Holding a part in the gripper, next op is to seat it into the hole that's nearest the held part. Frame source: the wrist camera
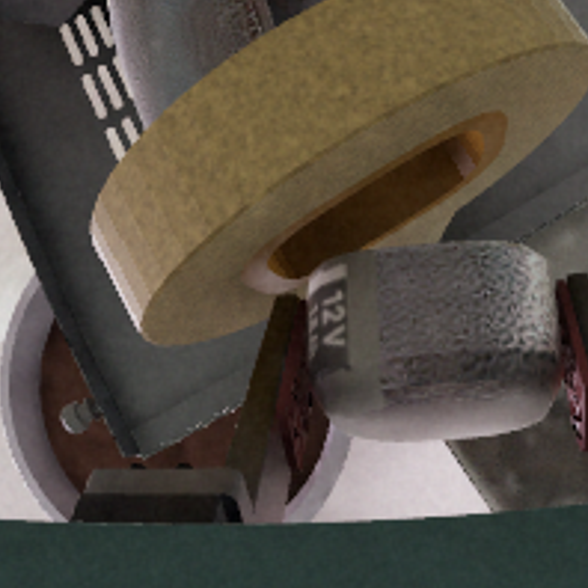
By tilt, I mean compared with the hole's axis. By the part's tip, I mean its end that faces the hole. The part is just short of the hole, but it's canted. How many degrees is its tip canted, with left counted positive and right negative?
-26°
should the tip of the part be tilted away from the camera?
no
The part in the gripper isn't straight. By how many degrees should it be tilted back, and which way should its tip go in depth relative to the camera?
19°, tip toward the camera
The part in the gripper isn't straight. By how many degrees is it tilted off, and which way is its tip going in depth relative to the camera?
19°, tip away from the camera
